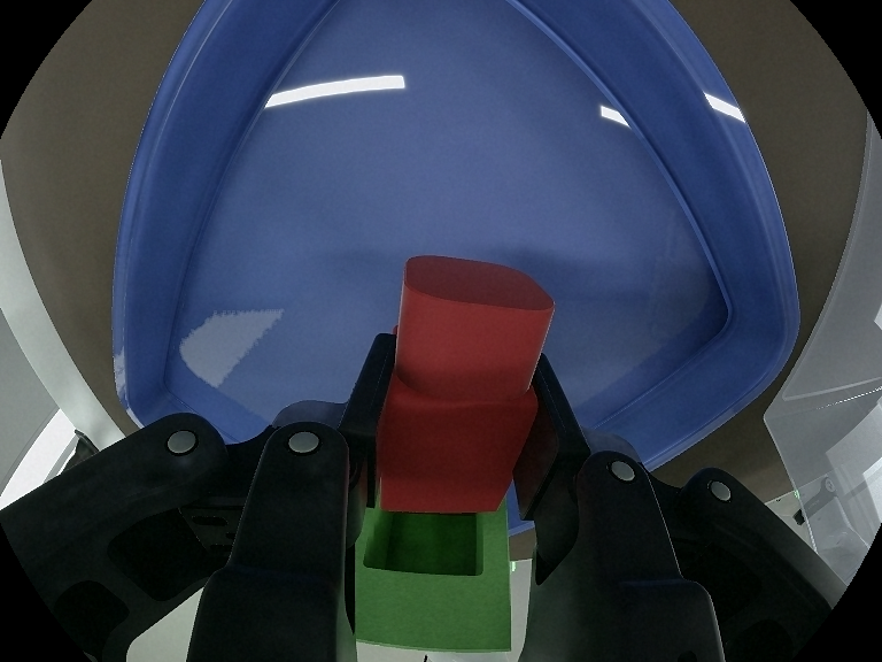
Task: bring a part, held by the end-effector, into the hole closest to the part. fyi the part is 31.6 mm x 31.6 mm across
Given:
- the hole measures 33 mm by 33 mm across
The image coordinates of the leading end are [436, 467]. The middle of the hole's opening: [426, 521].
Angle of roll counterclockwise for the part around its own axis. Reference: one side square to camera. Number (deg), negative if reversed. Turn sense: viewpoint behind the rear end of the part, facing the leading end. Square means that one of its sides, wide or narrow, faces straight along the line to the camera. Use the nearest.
14
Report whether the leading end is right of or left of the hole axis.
Right
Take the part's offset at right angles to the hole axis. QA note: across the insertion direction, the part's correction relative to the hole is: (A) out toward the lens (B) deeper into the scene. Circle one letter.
A
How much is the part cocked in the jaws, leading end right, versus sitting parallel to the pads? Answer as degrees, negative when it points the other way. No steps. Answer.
-1
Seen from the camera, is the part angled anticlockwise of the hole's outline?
Yes
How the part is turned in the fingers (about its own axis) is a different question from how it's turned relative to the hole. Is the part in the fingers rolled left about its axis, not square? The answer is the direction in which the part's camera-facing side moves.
No
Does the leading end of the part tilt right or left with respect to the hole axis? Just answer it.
Left
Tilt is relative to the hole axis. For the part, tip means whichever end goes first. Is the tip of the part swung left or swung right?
It's swung left.
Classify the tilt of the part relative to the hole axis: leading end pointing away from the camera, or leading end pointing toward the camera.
Toward
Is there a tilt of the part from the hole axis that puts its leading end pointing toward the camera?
Yes
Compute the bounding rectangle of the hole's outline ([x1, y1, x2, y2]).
[362, 472, 483, 575]
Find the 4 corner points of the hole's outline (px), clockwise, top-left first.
[380, 472], [482, 477], [483, 575], [362, 566]
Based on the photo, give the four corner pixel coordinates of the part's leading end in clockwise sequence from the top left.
[384, 427], [479, 432], [498, 512], [379, 510]
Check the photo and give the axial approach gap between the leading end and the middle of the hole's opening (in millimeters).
10.4
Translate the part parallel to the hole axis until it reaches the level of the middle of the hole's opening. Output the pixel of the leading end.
[437, 484]
